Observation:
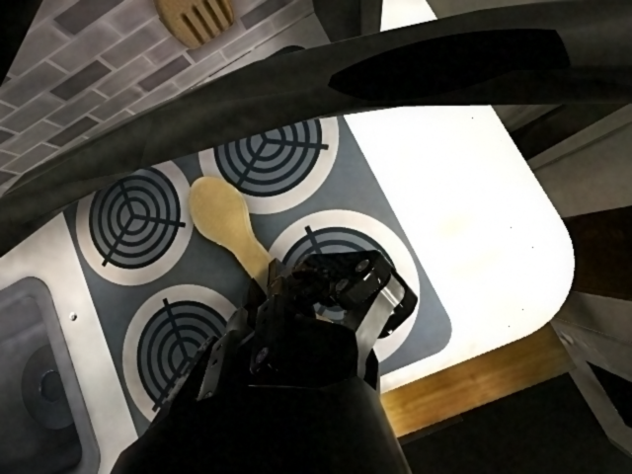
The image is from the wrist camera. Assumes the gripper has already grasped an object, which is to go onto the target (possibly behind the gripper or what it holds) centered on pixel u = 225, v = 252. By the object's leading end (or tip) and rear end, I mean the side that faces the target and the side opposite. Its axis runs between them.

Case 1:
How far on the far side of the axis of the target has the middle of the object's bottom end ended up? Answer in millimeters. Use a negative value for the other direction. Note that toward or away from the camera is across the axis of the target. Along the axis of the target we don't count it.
-32
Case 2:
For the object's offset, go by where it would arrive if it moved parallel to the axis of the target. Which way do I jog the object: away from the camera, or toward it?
away
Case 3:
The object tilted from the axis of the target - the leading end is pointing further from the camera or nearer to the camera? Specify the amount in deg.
0°
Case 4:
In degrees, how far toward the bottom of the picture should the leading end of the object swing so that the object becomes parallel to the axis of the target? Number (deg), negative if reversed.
+1
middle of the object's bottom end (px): [258, 264]
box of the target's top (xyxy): [53, 35, 463, 471]
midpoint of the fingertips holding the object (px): [271, 279]
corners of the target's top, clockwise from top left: [53, 186], [301, 35], [463, 343], [149, 471]
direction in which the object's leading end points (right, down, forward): [0.18, 0.06, 0.98]
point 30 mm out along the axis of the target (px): [203, 252]
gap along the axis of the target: 11 mm
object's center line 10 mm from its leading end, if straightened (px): [252, 265]
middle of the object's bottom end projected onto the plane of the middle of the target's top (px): [263, 264]
